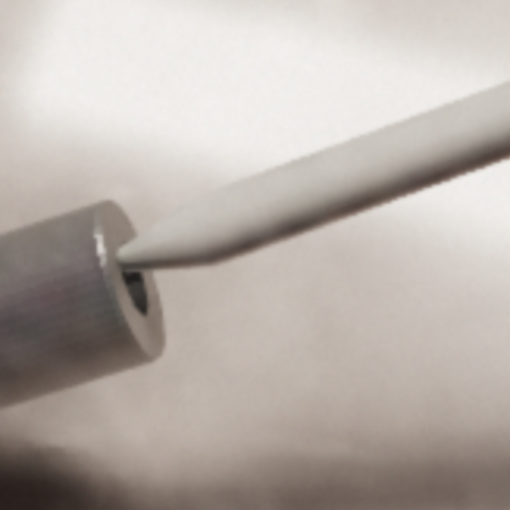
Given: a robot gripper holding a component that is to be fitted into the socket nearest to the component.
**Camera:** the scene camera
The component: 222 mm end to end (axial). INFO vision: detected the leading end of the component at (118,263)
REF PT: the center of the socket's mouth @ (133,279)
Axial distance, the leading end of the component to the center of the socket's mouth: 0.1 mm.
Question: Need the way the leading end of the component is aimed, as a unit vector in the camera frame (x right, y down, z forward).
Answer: [-0.93, 0.35, 0.13]

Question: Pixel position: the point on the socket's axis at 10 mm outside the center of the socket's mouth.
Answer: (237,246)

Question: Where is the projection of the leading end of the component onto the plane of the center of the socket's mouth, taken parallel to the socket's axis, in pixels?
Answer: (117,263)

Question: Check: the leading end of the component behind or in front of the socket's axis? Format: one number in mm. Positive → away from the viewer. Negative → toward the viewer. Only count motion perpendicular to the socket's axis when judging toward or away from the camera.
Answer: -3.8

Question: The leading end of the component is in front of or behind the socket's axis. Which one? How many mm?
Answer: in front, 3.8 mm

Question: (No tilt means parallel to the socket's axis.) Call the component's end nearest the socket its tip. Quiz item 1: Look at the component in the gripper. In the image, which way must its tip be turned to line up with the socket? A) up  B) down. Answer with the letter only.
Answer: A

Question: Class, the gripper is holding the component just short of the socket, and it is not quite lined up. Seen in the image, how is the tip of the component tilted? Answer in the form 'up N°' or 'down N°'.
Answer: down 2°

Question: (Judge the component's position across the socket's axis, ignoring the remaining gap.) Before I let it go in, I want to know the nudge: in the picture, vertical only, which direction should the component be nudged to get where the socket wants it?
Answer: Down

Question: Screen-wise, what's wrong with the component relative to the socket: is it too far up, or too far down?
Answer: It's too far up on the screen.
